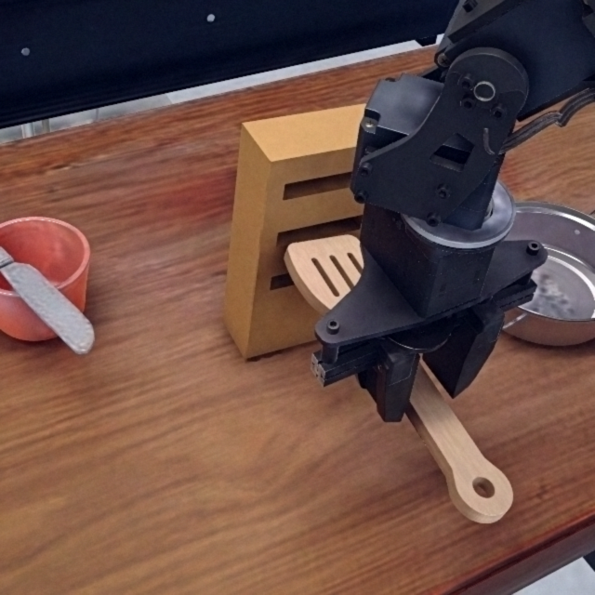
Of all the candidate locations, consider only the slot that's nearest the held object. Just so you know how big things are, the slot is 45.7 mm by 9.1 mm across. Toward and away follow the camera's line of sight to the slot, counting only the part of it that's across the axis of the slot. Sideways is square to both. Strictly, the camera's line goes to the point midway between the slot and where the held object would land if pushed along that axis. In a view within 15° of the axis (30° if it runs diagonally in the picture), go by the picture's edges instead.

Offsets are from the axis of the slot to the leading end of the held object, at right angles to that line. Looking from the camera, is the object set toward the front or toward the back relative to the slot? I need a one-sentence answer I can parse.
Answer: It is set toward the back.

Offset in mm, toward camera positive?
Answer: -4.7 mm

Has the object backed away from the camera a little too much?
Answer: Yes

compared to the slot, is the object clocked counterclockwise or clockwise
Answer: clockwise

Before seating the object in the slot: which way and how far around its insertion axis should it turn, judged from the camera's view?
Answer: counterclockwise 6°

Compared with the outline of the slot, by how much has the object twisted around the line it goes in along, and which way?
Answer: Clockwise, 6°.

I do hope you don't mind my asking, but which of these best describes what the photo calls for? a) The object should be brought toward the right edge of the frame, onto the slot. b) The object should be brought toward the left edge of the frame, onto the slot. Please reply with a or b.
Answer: a

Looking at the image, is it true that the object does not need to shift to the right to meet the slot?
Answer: No

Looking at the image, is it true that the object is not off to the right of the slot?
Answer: Yes

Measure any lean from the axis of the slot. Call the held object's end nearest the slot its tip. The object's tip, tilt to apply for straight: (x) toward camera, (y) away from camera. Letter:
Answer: y

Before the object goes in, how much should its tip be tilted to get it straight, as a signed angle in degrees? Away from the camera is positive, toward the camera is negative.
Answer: +7°

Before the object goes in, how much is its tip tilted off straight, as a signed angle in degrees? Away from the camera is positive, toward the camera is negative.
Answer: -7°

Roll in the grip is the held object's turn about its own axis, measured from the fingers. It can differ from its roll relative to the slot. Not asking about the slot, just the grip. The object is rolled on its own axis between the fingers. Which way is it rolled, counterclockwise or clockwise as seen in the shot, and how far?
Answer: Clockwise, 13°

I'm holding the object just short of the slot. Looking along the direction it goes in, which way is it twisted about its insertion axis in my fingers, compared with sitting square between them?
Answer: Clockwise
